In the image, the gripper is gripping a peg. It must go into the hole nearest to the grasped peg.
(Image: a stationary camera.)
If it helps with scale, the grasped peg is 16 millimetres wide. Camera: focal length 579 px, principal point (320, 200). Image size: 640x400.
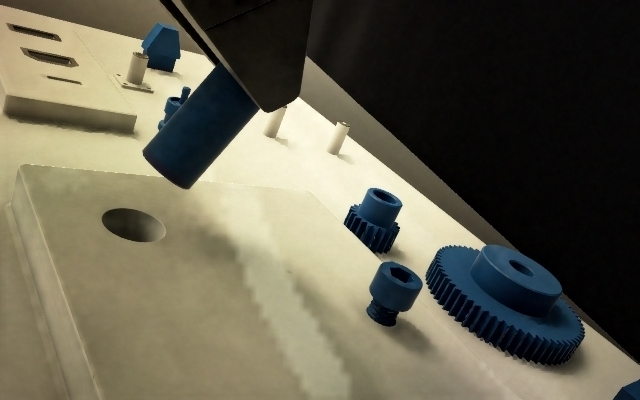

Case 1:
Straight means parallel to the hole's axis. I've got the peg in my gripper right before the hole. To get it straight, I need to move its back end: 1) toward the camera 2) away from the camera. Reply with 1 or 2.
1
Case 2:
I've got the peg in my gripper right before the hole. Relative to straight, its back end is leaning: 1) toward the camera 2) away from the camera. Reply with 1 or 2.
2
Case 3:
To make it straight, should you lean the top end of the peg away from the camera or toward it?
toward
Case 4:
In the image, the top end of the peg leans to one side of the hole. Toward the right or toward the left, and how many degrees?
Toward the right, 23.0°
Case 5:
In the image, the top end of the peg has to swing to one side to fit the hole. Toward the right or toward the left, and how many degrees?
Toward the left, 23.0°
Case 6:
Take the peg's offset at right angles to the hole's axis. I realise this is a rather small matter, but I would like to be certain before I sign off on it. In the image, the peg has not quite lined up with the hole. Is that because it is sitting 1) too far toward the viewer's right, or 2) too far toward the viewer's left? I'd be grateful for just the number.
1
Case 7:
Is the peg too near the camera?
No
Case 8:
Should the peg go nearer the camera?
Yes
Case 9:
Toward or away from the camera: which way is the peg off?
Away from the camera
